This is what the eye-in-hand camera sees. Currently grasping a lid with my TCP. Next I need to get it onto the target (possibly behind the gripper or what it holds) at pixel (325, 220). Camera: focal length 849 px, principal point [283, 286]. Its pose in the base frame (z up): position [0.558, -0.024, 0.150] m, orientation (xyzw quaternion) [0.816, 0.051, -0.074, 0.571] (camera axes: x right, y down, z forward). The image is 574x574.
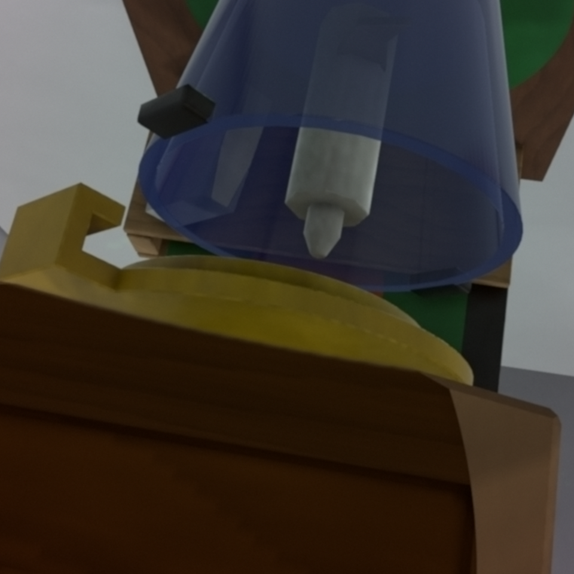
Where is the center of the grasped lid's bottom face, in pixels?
[270, 303]

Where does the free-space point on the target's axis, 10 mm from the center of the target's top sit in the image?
[316, 271]

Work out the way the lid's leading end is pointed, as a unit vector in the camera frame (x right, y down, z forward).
[0.18, -0.92, 0.34]

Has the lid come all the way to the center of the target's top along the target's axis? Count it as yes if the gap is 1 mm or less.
No

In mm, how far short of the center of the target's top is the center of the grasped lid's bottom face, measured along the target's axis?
17 mm

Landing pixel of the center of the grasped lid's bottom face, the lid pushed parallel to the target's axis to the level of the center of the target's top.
[288, 210]

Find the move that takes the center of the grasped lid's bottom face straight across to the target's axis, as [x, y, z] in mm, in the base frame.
[6.6, -1.4, 0.0]

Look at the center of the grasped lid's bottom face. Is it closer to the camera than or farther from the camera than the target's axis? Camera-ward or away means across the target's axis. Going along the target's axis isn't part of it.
Closer

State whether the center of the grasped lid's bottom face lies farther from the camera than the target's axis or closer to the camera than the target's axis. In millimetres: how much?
1 mm closer

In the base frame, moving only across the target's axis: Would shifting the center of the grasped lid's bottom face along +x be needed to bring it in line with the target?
Yes

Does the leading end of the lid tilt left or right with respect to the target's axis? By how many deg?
0 degrees

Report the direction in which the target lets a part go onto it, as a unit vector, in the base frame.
[0.00, 0.00, -1.00]

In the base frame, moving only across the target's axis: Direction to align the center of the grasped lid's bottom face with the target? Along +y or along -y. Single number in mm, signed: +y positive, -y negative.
-1

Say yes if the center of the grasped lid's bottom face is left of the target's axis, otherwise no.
Yes

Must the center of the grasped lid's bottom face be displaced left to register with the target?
No
